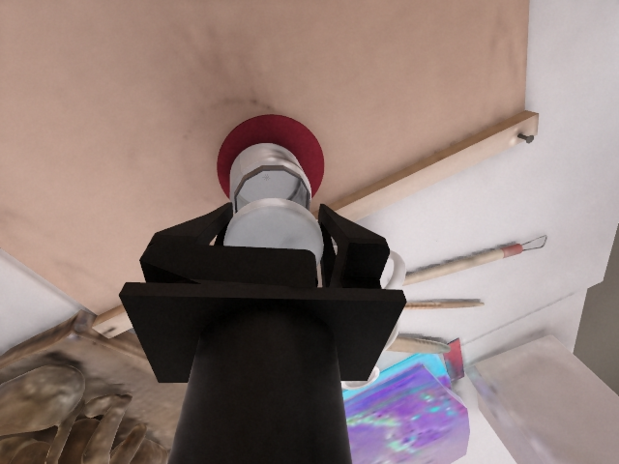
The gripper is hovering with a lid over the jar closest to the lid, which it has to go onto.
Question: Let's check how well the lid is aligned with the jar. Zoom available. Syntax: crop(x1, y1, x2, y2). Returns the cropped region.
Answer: crop(180, 130, 380, 330)
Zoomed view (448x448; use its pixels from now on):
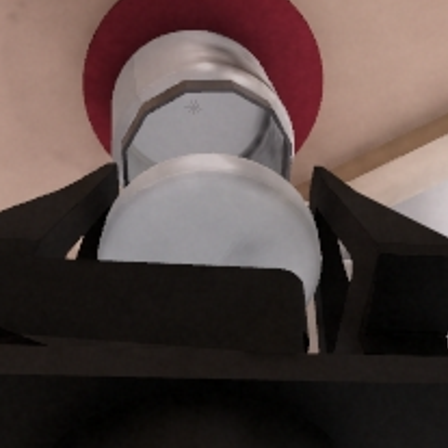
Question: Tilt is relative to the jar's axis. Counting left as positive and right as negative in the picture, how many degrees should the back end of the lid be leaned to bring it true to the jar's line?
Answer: -8.2°
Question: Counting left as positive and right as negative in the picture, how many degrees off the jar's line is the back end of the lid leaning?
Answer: 8.2°
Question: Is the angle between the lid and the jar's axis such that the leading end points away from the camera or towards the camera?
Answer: away
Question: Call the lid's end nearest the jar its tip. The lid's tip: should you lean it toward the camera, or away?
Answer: toward
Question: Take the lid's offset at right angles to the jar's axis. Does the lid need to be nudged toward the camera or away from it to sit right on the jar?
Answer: Toward it
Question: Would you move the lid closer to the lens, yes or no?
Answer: Yes
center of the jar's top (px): (209, 169)
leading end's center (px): (212, 250)
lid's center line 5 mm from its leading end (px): (211, 260)
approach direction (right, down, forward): [-0.22, -0.53, 0.82]
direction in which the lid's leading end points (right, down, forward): [-0.07, -0.52, 0.85]
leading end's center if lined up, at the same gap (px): (222, 218)
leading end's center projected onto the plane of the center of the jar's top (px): (200, 198)
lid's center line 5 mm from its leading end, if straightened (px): (214, 260)
